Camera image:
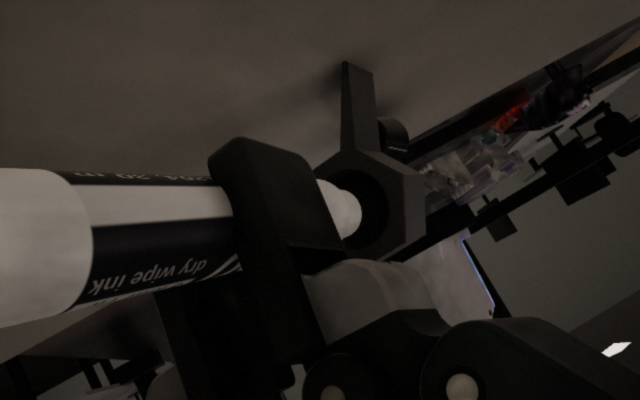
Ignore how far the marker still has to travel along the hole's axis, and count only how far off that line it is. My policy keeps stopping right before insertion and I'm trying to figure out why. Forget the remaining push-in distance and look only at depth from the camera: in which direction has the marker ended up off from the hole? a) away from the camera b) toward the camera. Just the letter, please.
b

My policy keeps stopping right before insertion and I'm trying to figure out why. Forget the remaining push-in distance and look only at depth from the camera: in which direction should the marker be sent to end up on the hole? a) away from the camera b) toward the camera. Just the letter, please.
a

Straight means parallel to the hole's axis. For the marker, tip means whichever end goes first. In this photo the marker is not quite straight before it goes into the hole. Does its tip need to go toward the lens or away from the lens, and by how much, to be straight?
Away from the lens, 3°

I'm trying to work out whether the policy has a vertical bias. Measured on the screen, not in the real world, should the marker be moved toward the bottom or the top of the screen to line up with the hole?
Top

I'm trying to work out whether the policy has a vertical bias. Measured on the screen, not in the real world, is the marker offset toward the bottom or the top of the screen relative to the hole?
Bottom
